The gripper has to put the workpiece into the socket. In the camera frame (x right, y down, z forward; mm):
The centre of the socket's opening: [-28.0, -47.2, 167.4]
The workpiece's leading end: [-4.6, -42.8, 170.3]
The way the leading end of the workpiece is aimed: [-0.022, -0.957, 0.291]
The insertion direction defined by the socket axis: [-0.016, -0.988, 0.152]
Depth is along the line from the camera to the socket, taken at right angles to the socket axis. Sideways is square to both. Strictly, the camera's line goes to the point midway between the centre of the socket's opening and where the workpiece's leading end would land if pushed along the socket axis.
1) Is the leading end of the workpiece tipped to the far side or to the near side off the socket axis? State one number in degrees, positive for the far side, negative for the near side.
8
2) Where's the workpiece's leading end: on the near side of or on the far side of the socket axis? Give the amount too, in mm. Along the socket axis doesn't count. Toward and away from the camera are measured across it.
far side, 1.3 mm
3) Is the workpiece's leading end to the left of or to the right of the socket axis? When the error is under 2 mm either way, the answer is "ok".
right
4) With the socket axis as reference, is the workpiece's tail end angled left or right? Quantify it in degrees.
0 degrees
